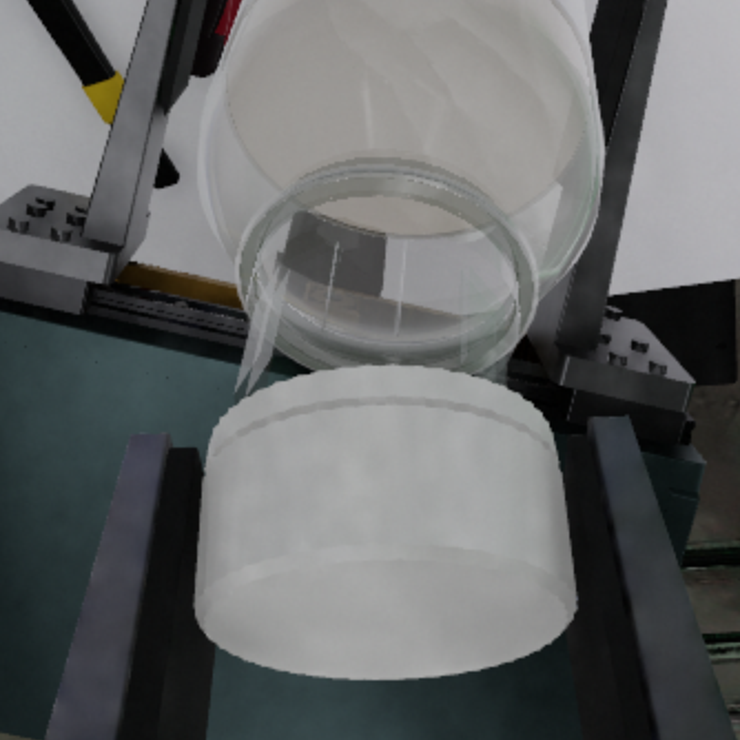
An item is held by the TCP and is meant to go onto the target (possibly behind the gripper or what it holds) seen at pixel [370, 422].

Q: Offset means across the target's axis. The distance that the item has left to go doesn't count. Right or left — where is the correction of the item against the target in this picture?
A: Left
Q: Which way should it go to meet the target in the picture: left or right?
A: Left
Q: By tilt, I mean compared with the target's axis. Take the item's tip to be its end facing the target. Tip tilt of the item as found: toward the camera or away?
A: As found, the tip is tilted 10.2° toward the camera.
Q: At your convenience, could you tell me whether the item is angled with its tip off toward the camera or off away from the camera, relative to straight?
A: Toward
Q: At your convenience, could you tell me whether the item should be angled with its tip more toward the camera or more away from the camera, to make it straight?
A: Away
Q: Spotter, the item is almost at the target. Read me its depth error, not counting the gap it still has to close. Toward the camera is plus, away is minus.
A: +4.2 mm
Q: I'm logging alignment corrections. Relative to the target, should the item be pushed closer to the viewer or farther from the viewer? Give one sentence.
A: It should be pushed farther from the viewer.
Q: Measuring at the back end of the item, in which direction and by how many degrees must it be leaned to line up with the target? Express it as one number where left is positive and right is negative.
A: +6.7°
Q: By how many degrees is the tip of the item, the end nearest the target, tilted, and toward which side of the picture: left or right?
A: 6.7° to the left
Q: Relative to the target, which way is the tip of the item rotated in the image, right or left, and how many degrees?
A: Left, 6.7 degrees
